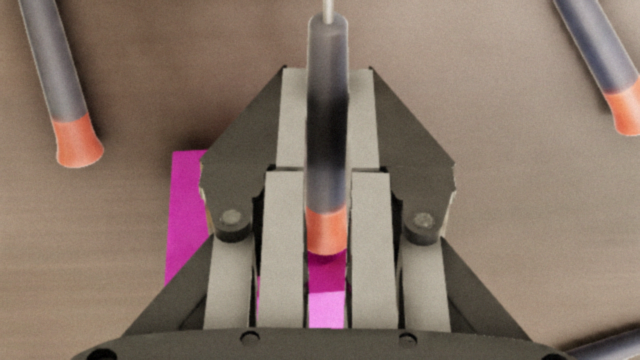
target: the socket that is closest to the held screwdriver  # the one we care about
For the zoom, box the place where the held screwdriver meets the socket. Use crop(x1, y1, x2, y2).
crop(160, 20, 460, 320)
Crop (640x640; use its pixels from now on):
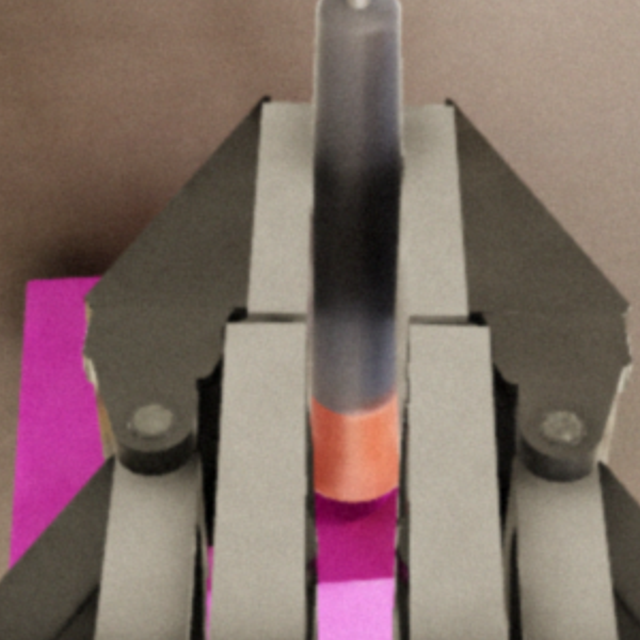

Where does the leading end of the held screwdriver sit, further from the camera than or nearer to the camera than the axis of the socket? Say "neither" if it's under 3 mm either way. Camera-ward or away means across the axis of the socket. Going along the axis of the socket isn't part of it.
neither

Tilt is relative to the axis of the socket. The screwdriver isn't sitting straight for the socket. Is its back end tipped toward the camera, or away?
Toward

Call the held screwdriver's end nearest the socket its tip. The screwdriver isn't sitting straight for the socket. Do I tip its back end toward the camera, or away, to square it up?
Away
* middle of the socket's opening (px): (329, 480)
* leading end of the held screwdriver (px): (352, 458)
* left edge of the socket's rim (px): (266, 479)
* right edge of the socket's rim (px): (392, 481)
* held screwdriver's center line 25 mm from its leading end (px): (354, 342)
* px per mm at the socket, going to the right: 7.0
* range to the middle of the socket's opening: 23.6 cm
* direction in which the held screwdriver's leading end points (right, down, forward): [0.00, 0.66, 0.75]
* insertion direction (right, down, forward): [-0.01, 0.78, 0.63]
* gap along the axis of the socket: 3.9 mm
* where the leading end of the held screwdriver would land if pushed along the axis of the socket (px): (352, 478)
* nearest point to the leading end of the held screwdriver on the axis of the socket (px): (329, 460)
